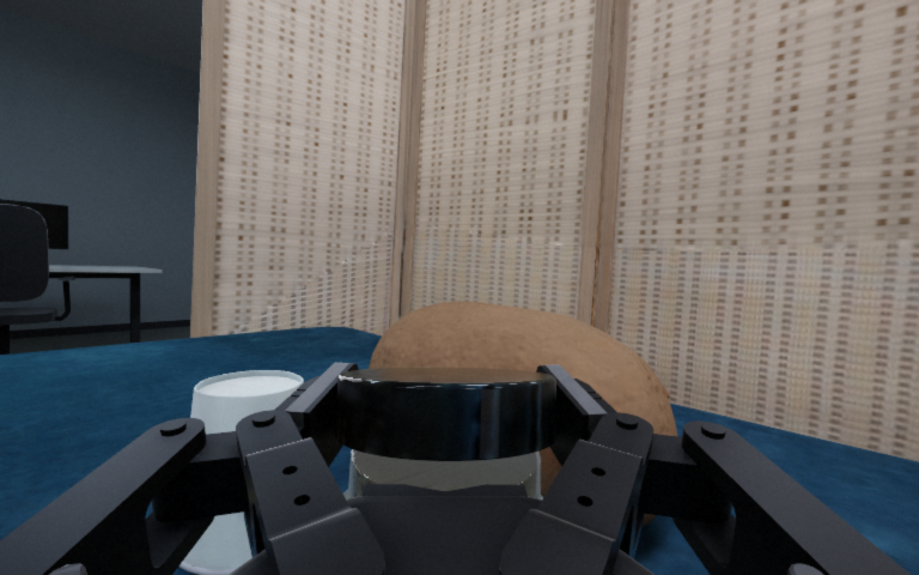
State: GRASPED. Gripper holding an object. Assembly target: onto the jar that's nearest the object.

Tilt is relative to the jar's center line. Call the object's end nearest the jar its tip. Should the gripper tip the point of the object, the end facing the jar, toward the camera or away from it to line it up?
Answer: Away from it

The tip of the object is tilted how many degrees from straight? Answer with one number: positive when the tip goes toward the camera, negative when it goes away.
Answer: +10°

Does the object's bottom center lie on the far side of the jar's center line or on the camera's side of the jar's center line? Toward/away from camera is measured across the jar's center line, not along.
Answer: Camera's side

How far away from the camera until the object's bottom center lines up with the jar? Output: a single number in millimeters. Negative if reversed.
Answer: +3.3

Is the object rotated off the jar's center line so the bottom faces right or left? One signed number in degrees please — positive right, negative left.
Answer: +1

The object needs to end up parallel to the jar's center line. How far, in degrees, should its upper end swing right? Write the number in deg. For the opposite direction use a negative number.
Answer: +1

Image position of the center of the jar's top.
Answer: (446, 447)

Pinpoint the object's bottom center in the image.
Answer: (446, 432)

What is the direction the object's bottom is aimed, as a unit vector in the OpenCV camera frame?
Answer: [-0.01, 0.99, -0.12]

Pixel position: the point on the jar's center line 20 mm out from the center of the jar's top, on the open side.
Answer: (449, 383)

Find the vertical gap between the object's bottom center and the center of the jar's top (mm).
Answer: 6.0

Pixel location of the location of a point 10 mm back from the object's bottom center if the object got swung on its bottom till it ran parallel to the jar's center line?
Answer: (448, 399)

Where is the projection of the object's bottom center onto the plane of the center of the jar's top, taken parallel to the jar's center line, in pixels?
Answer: (446, 451)
